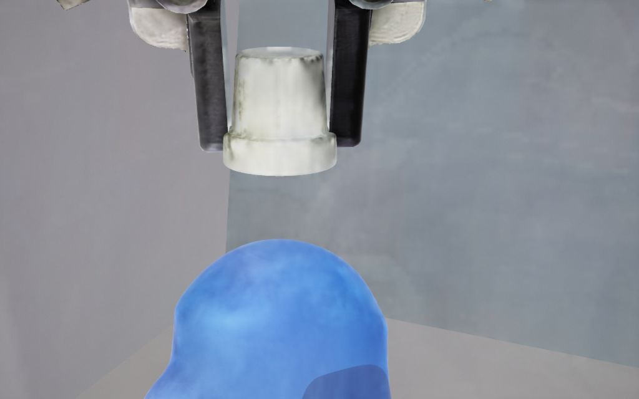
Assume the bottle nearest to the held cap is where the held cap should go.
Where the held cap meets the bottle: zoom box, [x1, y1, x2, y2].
[70, 10, 430, 370]
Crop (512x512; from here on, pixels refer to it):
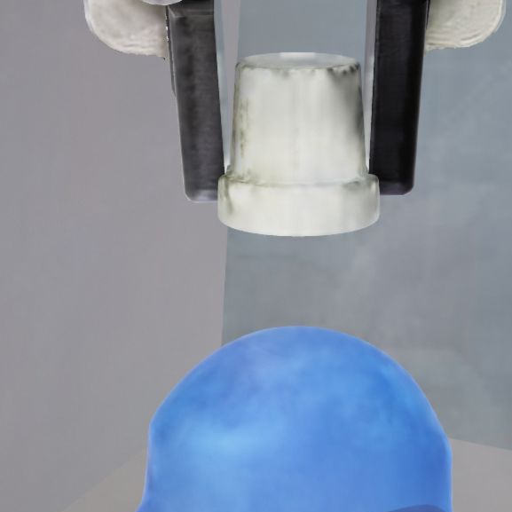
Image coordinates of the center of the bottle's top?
(296, 334)
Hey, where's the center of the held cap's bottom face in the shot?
(298, 217)
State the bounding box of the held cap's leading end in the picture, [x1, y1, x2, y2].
[218, 199, 379, 237]
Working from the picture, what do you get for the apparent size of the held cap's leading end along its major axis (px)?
161 px
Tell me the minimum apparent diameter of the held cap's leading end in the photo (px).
37 px
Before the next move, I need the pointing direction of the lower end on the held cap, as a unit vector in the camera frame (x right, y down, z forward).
[-0.01, 0.96, 0.26]
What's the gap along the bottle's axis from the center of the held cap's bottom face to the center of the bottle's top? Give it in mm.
21.8 mm
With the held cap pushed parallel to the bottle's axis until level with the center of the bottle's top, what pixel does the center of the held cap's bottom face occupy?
(291, 348)
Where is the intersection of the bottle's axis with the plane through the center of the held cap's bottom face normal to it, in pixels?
(304, 206)
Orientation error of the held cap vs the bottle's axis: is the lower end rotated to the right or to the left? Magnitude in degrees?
right, 3°
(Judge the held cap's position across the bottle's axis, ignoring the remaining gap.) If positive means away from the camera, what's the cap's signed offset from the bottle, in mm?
-7.1 mm
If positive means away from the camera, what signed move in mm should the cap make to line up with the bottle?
+7.1 mm
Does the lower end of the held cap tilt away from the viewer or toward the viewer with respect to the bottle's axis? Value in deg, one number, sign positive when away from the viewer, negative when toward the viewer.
-1
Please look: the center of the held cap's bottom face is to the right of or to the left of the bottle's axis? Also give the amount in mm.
left, 0.8 mm
